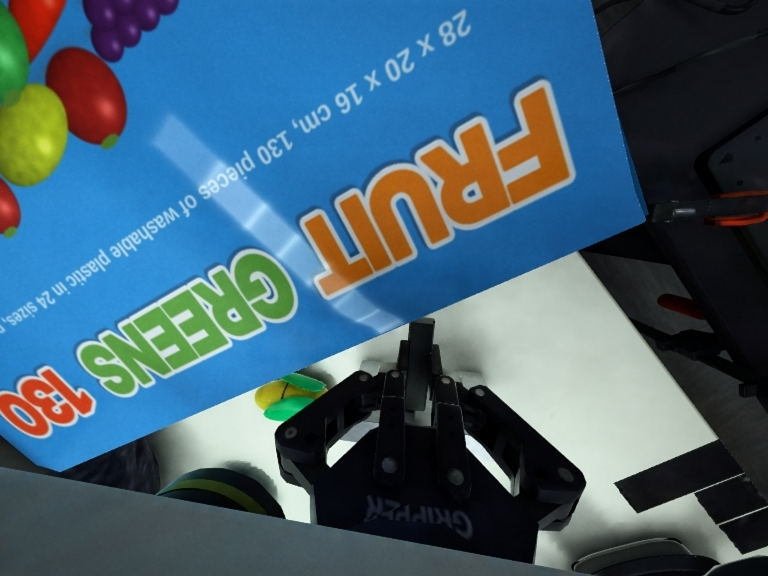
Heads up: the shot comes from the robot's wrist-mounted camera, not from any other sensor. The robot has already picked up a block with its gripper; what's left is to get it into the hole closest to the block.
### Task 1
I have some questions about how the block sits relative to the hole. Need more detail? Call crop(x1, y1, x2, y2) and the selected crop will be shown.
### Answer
crop(330, 310, 490, 470)
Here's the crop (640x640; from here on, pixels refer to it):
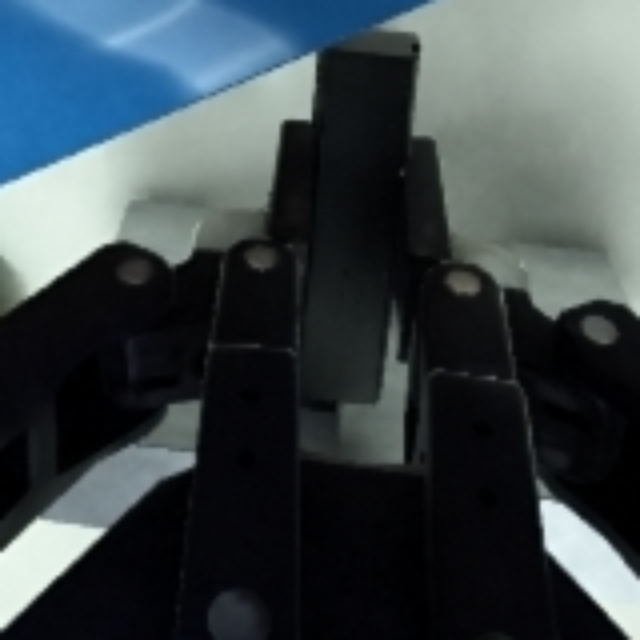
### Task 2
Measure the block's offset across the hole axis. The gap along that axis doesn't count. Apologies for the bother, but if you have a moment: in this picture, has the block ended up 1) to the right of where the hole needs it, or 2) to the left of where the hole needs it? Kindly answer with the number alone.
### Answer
1
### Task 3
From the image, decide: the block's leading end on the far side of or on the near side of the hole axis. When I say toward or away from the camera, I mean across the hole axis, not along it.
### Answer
Near side
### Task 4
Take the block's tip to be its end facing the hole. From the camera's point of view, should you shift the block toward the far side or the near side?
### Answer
The far side
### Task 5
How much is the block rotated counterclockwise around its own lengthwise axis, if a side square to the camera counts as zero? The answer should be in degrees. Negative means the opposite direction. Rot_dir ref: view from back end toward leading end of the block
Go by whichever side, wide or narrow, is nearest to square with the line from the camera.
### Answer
2
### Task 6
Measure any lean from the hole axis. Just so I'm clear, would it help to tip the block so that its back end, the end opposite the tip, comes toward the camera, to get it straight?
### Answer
Yes
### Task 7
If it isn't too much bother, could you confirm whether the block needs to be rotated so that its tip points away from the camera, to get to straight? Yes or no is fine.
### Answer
Yes
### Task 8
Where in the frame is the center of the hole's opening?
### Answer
(287, 399)
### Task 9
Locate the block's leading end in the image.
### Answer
(334, 373)
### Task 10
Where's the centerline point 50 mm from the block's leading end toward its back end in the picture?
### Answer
(358, 132)
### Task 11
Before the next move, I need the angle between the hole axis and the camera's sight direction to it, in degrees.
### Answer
50°
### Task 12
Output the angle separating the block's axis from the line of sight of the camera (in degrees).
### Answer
55°
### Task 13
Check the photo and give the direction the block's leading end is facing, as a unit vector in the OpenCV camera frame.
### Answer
[-0.07, 0.98, 0.19]
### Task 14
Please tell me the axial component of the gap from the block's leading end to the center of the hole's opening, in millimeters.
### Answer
10 mm
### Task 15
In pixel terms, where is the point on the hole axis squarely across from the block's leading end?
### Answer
(291, 357)
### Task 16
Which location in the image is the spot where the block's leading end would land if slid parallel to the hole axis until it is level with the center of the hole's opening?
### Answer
(329, 416)
